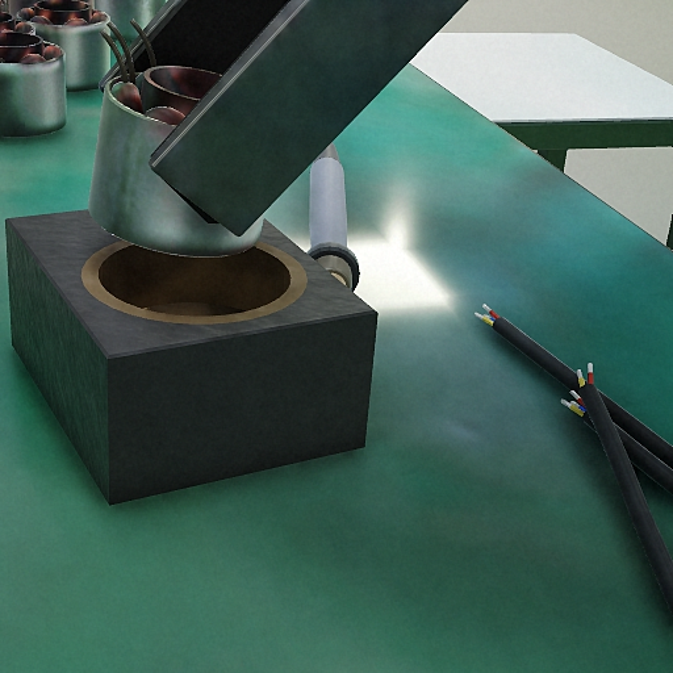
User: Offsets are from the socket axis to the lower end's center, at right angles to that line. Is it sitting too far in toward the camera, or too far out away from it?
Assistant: Too far out away from it

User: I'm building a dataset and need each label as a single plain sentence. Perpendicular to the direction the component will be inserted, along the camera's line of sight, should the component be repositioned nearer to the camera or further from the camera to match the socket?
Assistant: It should be repositioned nearer to the camera.

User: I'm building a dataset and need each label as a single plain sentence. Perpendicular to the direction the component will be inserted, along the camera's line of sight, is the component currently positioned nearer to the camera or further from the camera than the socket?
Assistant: It is positioned further from the camera.

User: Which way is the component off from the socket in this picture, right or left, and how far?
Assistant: Left, 5.6 mm

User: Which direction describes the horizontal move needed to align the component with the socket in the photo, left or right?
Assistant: Right

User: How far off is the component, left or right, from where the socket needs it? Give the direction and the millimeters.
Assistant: 5.6 mm left

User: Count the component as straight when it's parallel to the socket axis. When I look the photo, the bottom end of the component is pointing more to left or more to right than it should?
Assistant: left

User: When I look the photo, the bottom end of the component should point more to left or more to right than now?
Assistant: right
